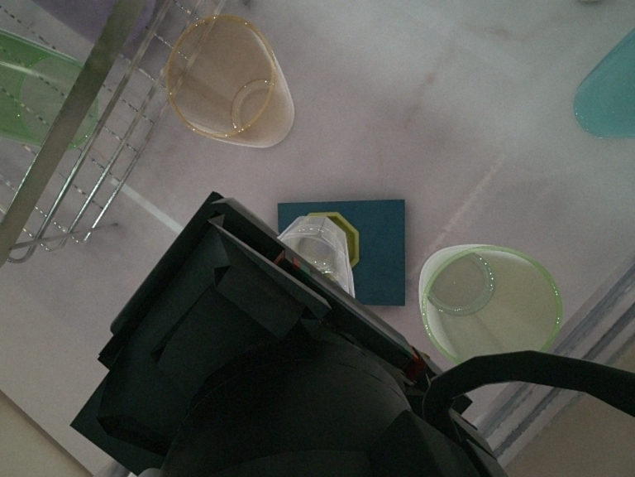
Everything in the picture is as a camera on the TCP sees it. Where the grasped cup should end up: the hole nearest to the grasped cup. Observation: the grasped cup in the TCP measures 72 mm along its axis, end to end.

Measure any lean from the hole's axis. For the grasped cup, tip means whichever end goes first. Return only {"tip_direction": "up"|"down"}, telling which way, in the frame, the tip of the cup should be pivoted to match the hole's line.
{"tip_direction": "down"}
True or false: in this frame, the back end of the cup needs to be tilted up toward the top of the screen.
True
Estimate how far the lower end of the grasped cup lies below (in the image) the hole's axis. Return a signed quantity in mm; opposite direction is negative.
-4
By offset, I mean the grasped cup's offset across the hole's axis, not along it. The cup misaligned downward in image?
No
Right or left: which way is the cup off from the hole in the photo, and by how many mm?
Left, 2 mm
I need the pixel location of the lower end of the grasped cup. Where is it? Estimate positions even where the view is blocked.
(315, 244)
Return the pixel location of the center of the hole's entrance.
(324, 246)
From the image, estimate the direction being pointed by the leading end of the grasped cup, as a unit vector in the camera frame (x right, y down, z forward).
[0.15, -0.43, 0.89]
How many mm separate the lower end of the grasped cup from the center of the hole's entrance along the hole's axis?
Hard to tell when looking along the axis: roughly 3 to 30 mm. A side view would help.
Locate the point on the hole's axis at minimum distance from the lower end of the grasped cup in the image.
(318, 250)
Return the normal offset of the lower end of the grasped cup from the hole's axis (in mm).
5 mm
